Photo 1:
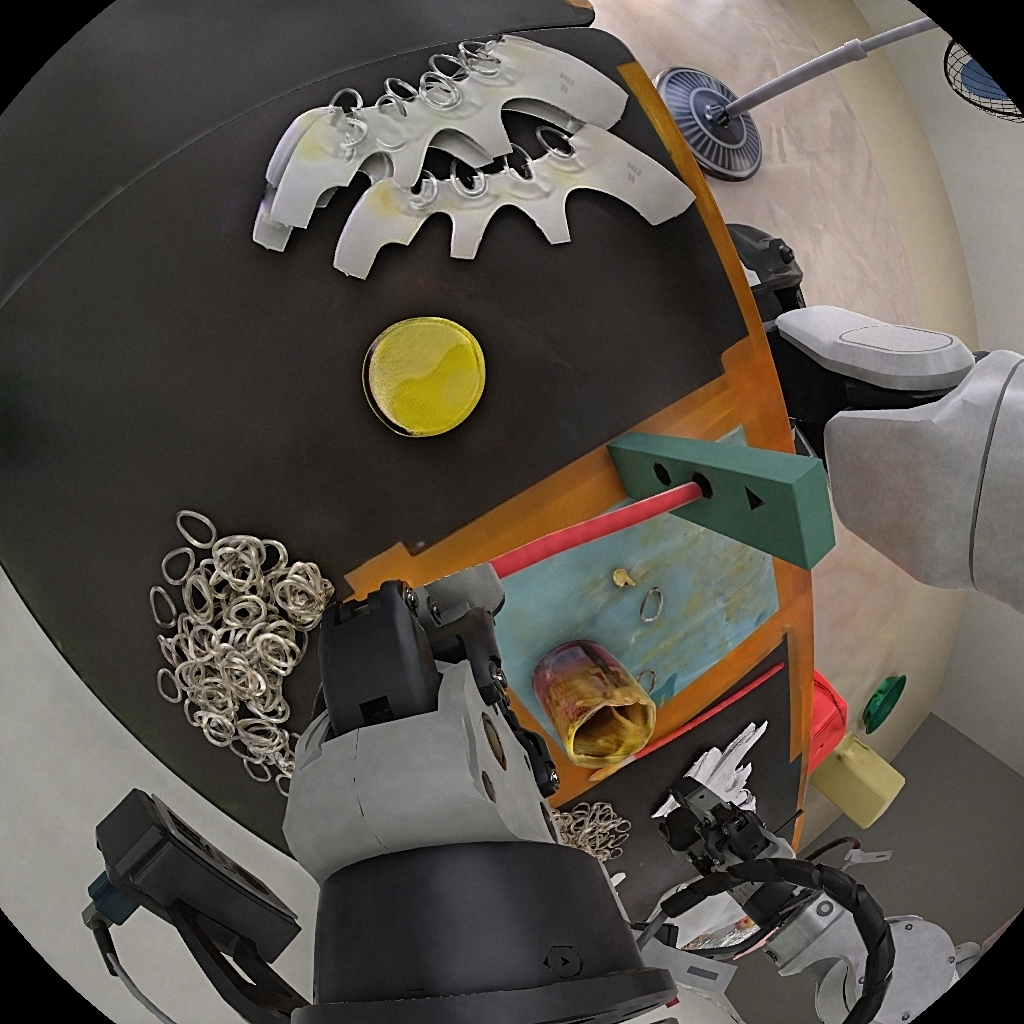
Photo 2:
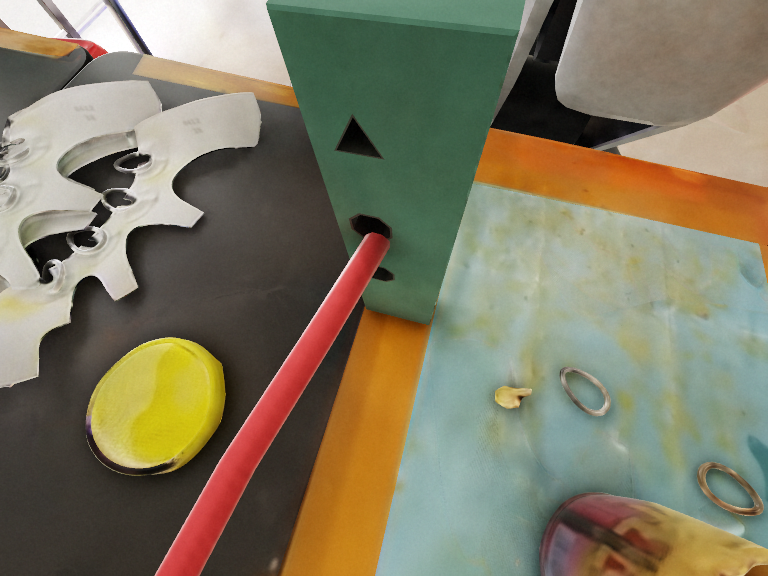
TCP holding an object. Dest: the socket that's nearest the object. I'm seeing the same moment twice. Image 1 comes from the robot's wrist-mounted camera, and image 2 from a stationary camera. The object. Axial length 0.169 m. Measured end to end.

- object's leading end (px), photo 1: (696, 489)
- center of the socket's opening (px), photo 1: (702, 485)
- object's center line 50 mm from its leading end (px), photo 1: (609, 531)
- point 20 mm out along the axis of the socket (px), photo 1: (670, 506)
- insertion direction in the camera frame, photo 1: [0.86, -0.50, 0.11]
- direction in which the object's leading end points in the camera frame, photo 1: [0.91, -0.38, 0.17]
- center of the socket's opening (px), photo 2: (371, 228)
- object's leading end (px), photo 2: (378, 240)
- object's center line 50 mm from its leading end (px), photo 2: (305, 377)
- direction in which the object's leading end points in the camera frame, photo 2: [0.41, -0.84, 0.35]
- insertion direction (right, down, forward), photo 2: [0.27, -0.89, 0.35]
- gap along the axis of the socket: 1 mm
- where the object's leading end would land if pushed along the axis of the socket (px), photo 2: (379, 237)
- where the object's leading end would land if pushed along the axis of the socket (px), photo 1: (698, 488)
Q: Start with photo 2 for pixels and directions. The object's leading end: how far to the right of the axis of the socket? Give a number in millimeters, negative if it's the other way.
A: 4
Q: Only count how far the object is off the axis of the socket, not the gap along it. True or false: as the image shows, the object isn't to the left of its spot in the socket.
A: True
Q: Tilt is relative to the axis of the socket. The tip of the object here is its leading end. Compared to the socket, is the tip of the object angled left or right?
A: Right.
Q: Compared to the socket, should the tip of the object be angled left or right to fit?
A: Left.
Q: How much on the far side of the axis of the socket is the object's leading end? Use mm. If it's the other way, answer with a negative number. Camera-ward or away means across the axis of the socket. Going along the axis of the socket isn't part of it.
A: 4
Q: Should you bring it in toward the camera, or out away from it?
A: In toward the camera
